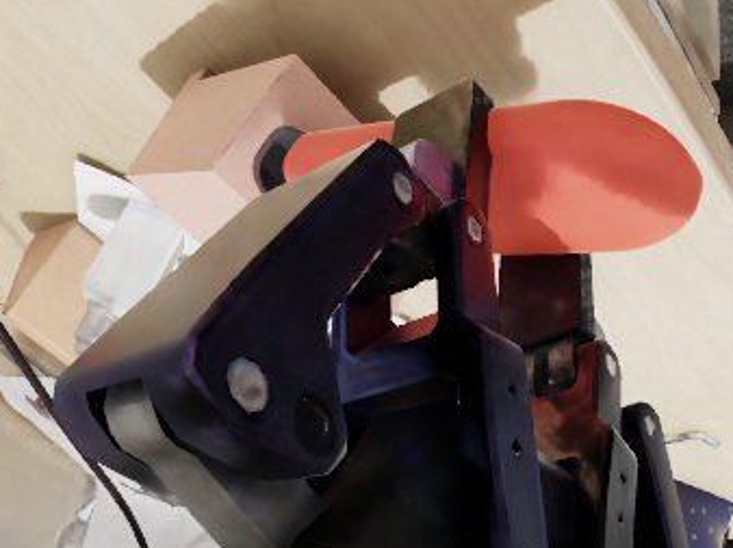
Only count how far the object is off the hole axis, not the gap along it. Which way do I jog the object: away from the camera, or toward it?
away
